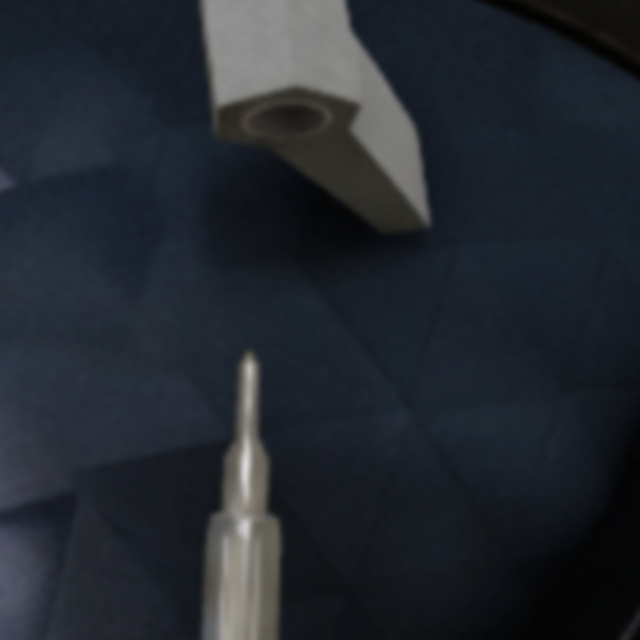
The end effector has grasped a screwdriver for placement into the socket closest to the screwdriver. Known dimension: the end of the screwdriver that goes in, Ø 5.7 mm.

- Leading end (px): [249, 350]
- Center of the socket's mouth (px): [286, 120]
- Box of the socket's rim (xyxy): [247, 104, 326, 136]
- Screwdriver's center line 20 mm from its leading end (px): [241, 568]
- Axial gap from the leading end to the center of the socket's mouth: 25.9 mm
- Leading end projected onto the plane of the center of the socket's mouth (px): [223, 97]
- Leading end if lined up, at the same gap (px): [312, 354]
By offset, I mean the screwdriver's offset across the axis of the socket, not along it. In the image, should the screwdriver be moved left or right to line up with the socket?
Right
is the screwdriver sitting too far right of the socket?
no
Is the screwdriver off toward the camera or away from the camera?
toward the camera
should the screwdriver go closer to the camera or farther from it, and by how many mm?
farther from the camera, 7.0 mm
